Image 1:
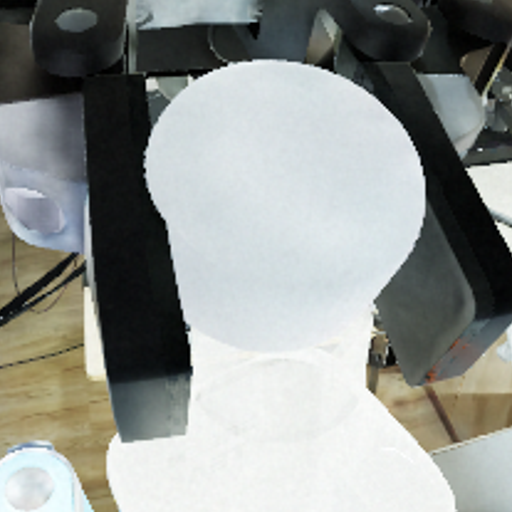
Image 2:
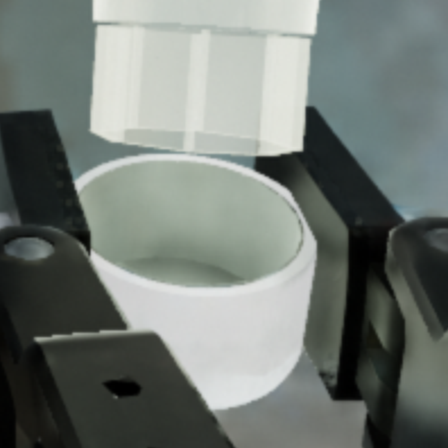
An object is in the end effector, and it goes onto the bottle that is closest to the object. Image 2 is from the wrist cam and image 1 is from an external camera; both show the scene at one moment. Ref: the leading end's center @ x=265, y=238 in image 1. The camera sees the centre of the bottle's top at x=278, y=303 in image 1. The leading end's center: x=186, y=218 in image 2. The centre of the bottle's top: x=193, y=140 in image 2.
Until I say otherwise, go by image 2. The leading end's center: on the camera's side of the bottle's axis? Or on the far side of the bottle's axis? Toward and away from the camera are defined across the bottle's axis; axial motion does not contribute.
Camera's side
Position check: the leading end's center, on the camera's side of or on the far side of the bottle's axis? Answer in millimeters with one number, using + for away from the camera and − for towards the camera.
-2.9
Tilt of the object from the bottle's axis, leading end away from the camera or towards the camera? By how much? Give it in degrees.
Towards, 23 degrees
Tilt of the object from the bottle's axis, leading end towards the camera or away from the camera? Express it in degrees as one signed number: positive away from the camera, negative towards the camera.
-23
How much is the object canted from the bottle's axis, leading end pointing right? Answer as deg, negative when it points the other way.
1
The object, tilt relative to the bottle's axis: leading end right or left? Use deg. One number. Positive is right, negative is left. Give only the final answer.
1
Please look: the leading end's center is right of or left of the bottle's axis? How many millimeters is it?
Left, 0.2 mm
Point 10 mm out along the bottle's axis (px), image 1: x=278, y=245
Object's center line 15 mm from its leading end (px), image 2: x=176, y=319
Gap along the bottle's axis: 9.1 mm
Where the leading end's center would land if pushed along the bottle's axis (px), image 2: x=191, y=143
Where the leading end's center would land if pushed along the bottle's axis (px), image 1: x=266, y=290
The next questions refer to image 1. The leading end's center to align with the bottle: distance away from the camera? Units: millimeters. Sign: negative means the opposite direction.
-2.4
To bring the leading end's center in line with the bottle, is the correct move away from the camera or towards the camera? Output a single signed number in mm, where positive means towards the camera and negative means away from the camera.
2.4
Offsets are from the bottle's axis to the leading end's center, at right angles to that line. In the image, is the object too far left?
Yes
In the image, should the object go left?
No
